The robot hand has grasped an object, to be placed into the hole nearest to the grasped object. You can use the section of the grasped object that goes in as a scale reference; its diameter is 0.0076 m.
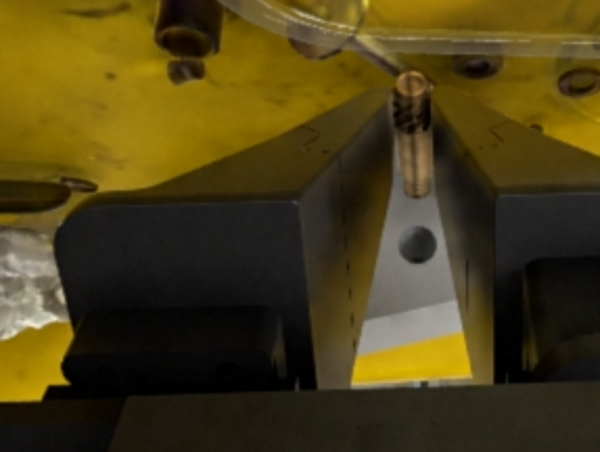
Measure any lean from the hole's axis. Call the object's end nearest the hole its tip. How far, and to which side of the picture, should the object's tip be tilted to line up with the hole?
2.2° to the left
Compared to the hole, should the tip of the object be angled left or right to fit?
Left.
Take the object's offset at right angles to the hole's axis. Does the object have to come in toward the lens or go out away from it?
in
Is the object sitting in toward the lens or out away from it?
out
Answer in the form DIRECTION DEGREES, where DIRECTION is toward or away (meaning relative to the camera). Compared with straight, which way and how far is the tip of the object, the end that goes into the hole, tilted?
toward 10.6
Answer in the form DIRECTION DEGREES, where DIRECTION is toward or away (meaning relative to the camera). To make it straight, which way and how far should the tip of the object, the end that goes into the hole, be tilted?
away 10.6
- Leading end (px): (417, 185)
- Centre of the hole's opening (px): (417, 244)
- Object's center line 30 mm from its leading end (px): (412, 93)
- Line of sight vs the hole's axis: 20.7 degrees
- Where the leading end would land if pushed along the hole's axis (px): (416, 209)
